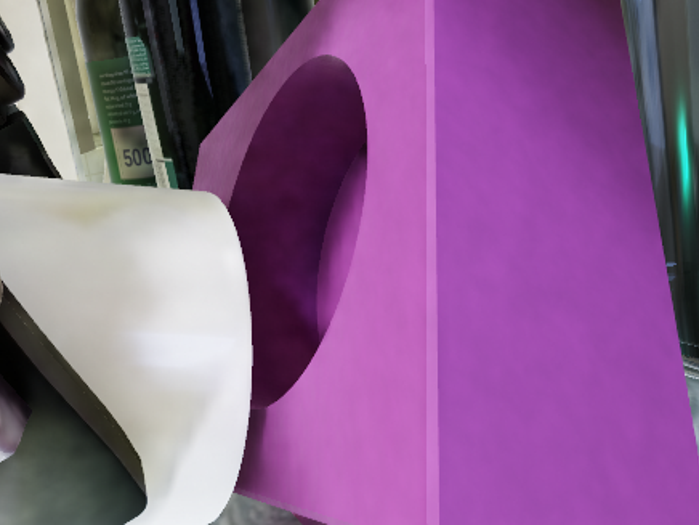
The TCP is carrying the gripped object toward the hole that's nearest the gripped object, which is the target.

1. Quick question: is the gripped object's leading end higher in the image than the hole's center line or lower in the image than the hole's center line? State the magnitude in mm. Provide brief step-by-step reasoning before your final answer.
Leading end at [200, 345], hole at [274, 222]
Gap along the axis ≈ 4.5 mm
Pushed straight in, it lands at [223, 350]
Its miss has a component of 136.1 px toward the bottom of the picture
Scale that way ≈ 5.64 px/mm
Offset = 136.1 / 5.64 = 24.1 mm
Final answer: lower, 24.1 mm
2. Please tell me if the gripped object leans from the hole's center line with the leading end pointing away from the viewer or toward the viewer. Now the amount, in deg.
away, 1°
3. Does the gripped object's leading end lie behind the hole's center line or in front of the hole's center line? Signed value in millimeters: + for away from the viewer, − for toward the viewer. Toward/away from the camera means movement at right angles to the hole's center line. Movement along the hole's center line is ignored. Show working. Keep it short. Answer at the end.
Leading end at [200, 345], hole at [274, 222]
Gap along the axis ≈ 4.5 mm
Pushed straight in, it lands at [223, 350]
Its miss has a component of 25.2 px away from the viewer
Scale that way ≈ 1.86 px/mm
Offset = 25.2 / 1.86 = 13.5 mm
Final answer: 13.5
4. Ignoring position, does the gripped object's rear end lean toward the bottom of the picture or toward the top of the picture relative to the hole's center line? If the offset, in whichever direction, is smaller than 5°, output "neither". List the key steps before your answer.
Leading end at [200, 345]
20 mm back along its center line: [92, 344]
If it were straight, that would be at [95, 324]
The difference has a component of 19.7 px toward the bottom of the picture
At about 5.89 px/mm, that's 19.7 / 5.89 = 3.3 mm
Its rear end leans asin(3.3 / 20) = 9° that way, so its leading end points toward the top of the picture
Final answer: down
